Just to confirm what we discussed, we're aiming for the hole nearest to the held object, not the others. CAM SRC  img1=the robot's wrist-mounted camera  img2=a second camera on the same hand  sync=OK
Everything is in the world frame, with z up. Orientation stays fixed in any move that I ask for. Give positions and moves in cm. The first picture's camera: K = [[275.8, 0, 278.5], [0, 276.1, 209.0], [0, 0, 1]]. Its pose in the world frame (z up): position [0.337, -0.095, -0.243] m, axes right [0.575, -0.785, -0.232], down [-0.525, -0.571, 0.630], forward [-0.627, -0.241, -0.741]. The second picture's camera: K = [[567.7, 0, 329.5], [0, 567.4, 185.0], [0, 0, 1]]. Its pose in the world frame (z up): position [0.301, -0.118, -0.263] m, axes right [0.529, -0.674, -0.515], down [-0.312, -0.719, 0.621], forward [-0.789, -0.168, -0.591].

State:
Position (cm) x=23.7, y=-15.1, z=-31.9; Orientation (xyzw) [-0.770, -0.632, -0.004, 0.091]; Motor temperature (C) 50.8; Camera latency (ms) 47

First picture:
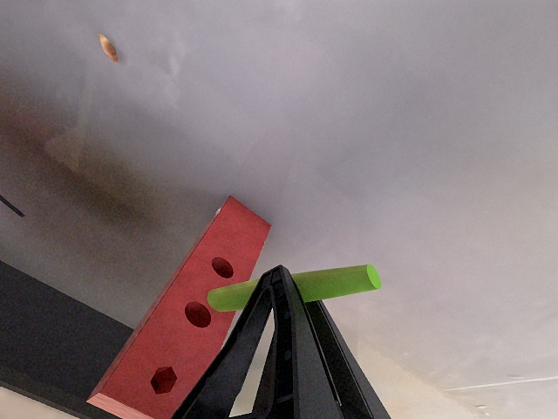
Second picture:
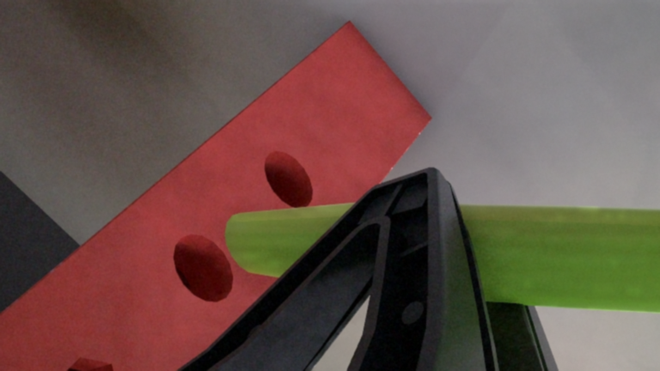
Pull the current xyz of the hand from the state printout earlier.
x=23.7, y=-15.1, z=-31.9
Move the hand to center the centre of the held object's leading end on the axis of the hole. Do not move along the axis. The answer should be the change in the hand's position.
x=0.0, y=-0.1, z=0.1
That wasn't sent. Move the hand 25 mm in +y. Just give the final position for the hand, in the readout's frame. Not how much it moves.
x=23.7, y=-12.6, z=-31.9
